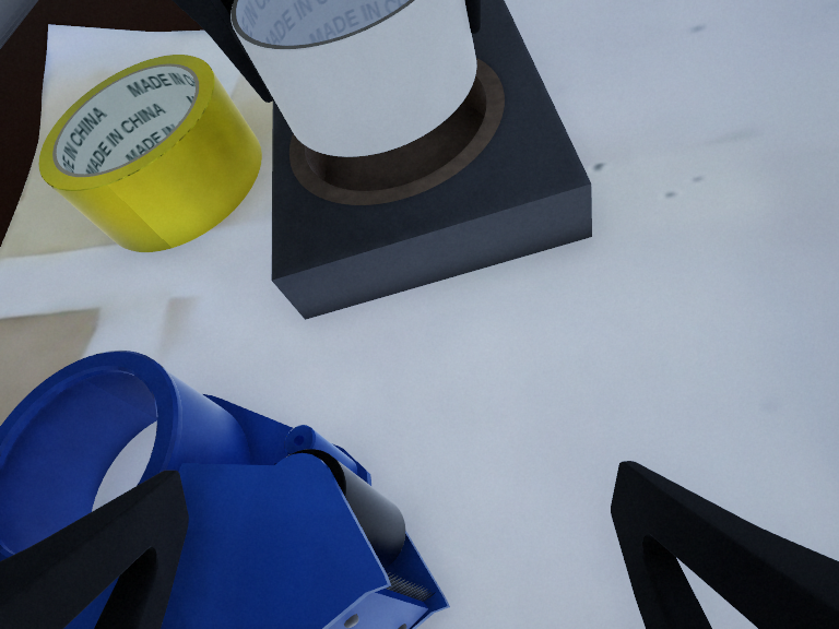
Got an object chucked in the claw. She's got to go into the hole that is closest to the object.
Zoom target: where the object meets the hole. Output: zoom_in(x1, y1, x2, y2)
zoom_in(200, 0, 540, 340)
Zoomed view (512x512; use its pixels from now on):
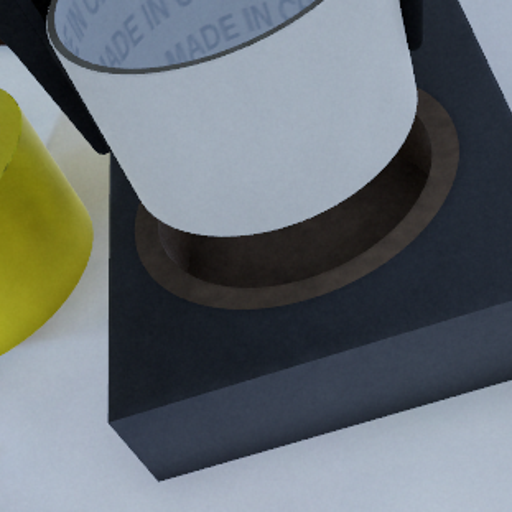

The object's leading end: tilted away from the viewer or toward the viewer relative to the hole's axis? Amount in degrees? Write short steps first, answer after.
If it were straight, the object would be seen about 58° from end-on
It's seen about 56° from end-on
Its top leans 58 - 56 = 2° toward the viewer, so its leading end points away from the viewer
So: away, 2 degrees

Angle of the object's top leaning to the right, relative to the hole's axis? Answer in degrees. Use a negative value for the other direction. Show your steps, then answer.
Leading end at (270, 128)
30 mm back along its center line: (231, 23)
If it were straight, that would be at (230, 22)
The difference has a component of 0.6 px to the right
At about 4.15 px/mm, that's 0.6 / 4.15 = 0.1 mm
Its top leans asin(0.1 / 30) = 0° that way
So: 0

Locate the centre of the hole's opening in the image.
(289, 180)

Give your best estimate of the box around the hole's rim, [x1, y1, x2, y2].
[158, 88, 432, 287]

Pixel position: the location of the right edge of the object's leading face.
(410, 71)

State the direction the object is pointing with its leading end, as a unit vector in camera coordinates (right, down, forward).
[0.25, 0.50, 0.83]

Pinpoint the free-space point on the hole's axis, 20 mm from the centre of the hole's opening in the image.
(267, 120)

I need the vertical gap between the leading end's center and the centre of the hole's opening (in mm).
17.2 mm

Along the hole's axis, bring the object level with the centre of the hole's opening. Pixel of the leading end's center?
(289, 179)

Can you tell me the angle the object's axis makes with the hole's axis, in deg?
1 degree
